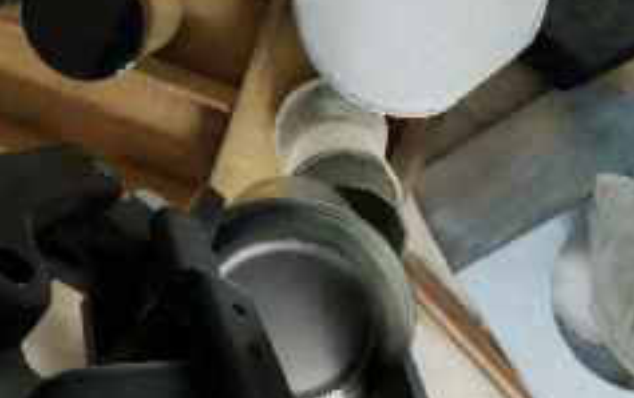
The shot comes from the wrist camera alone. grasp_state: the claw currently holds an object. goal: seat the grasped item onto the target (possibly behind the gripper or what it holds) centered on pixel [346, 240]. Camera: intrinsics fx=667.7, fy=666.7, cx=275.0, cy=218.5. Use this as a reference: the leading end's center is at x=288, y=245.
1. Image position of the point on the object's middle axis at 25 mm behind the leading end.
x=286, y=273
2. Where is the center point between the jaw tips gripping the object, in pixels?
x=286, y=291
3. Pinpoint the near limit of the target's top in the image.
x=344, y=181
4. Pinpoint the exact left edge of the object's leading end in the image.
x=215, y=248
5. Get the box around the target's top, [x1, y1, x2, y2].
[284, 182, 408, 295]
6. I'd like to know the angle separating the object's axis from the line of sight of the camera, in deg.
20
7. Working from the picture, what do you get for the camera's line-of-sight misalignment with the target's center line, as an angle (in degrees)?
23
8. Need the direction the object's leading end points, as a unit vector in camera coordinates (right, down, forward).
[0.03, -0.30, 0.95]
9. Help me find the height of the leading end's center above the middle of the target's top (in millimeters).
7
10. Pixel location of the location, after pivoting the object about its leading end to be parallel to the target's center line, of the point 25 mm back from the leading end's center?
x=286, y=278
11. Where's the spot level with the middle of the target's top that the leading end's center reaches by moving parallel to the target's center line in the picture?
x=288, y=237
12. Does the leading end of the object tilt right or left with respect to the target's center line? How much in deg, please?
1 degree left
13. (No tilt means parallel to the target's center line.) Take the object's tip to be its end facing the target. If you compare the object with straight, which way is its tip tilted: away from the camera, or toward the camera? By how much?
Away from the camera, 4 degrees
